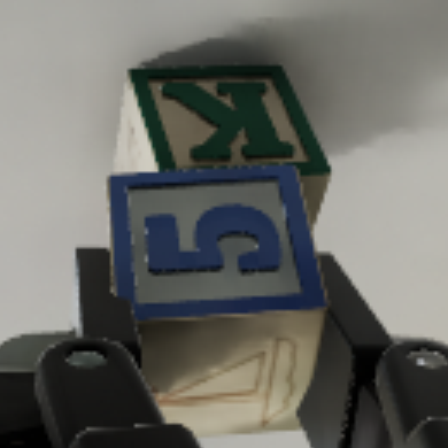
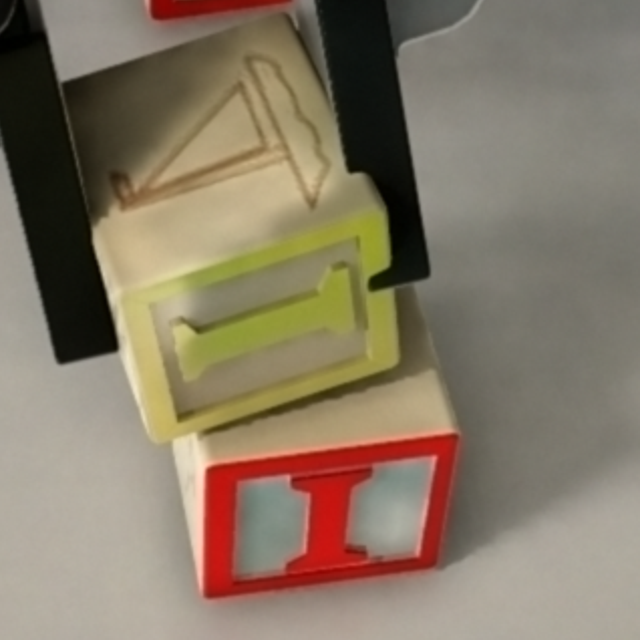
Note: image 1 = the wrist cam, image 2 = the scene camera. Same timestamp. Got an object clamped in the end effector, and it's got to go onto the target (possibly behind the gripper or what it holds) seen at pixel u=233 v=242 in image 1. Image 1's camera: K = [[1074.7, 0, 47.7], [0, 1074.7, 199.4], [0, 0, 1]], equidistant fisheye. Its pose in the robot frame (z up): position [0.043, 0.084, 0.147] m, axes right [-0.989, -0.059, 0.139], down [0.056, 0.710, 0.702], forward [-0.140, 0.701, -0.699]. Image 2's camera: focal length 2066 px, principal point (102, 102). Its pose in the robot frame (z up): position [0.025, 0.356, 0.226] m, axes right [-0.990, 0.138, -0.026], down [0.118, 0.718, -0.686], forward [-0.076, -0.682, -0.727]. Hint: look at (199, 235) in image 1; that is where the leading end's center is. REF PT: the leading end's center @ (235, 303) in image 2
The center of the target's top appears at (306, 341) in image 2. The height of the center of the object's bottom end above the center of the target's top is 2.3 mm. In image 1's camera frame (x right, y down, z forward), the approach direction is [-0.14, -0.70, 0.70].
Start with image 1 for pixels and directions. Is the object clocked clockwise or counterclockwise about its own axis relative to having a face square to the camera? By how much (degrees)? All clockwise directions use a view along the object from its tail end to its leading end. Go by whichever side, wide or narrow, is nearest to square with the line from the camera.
Clockwise, 7 degrees
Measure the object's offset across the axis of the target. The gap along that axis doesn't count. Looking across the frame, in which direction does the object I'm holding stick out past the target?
To the left.
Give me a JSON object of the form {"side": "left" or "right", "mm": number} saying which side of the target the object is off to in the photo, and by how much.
{"side": "left", "mm": 5.1}
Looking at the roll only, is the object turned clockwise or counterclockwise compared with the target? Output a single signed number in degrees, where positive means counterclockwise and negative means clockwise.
8
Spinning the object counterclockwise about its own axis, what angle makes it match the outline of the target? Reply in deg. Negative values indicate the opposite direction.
-8
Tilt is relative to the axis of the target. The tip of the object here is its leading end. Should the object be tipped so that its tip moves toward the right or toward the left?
Its tip should move toward the left.
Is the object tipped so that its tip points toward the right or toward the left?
Its tip points toward the right.
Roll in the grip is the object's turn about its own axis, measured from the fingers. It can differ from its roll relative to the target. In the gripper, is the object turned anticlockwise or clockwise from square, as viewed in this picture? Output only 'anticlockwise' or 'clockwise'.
anticlockwise
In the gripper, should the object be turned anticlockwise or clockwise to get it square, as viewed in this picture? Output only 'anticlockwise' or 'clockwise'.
clockwise
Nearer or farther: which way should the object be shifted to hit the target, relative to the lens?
Farther
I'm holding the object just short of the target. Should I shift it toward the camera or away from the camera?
I should shift it away from the camera.
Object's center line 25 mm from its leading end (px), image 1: (215, 358)
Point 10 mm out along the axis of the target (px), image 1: (249, 287)
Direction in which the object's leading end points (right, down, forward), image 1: [0.00, -0.71, 0.70]
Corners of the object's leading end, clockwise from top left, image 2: (80, 245), (310, 171), (402, 366), (152, 449)
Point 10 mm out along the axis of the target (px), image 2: (310, 288)
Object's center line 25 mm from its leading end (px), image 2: (210, 169)
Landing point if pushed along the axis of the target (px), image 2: (234, 315)
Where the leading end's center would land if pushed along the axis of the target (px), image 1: (196, 225)
